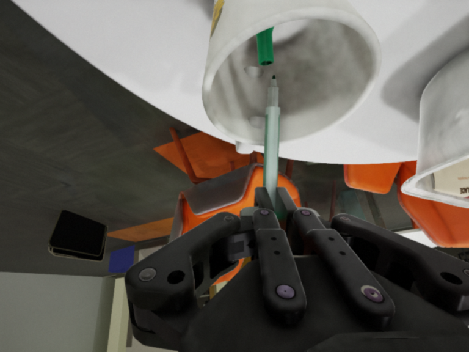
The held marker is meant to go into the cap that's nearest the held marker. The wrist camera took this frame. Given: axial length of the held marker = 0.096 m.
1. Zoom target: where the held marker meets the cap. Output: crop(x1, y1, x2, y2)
crop(220, 40, 320, 140)
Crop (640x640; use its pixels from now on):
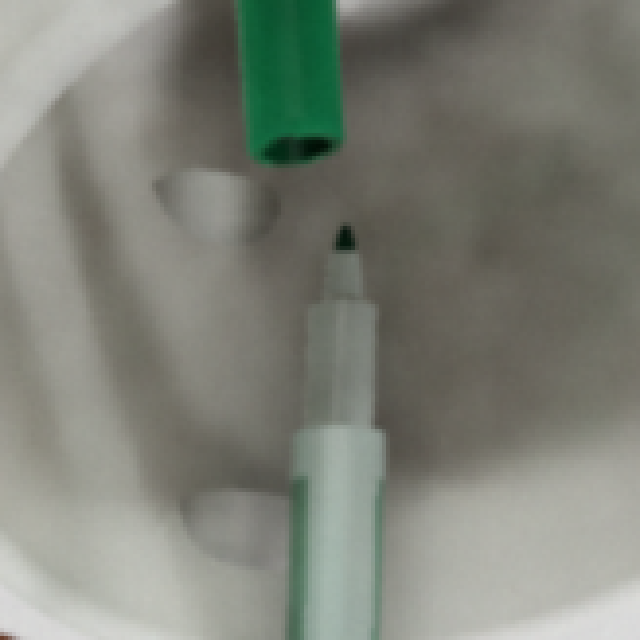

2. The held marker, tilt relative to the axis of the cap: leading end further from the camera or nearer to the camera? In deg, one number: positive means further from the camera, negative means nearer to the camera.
1
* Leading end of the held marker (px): x=345, y=225
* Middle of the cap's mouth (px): x=296, y=150
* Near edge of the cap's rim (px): x=295, y=138
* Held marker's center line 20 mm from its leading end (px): x=339, y=420
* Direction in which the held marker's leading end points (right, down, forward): [0.02, -1.00, -0.09]

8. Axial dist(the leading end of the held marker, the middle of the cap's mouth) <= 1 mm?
No
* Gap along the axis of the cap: 8.2 mm
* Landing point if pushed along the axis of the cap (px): x=339, y=144
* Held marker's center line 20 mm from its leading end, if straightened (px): x=359, y=420
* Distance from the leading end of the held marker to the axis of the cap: 4.4 mm
